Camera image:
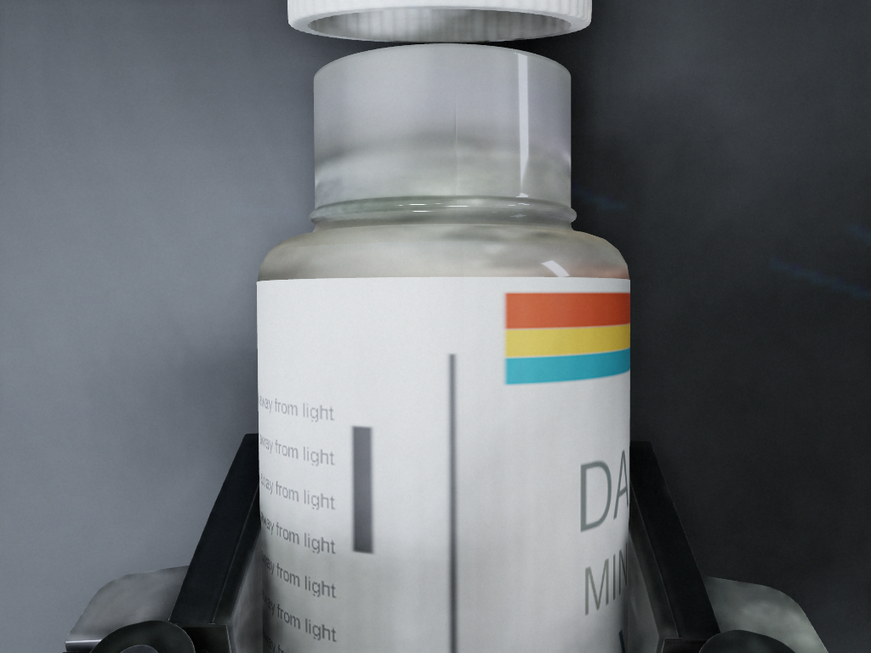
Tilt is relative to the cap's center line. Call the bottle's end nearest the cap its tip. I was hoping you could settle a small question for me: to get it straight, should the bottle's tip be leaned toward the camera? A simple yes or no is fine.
Yes
